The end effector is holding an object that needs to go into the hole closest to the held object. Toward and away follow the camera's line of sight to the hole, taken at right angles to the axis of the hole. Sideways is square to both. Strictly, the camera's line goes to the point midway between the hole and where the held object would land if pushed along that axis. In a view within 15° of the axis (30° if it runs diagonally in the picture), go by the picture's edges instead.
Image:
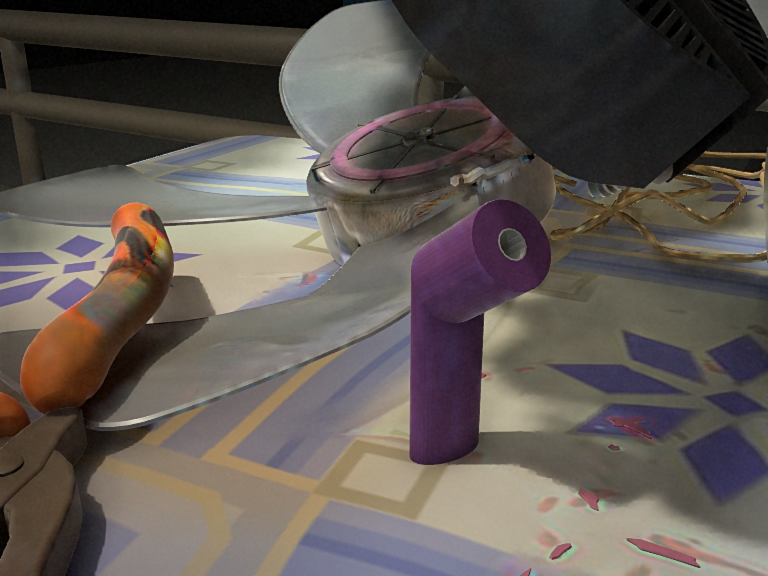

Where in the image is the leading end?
(587, 193)
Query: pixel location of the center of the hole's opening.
(512, 244)
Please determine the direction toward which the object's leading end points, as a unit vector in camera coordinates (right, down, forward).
[-0.62, 0.31, 0.72]
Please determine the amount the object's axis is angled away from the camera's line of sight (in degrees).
60°
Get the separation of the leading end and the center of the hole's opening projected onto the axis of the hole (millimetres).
15.8 mm
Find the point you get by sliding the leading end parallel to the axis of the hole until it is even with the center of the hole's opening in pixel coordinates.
(533, 224)
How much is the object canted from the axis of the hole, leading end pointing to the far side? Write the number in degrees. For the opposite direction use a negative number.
-11
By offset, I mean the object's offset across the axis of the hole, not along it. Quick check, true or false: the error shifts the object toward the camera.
False
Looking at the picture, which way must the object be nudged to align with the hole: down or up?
Down
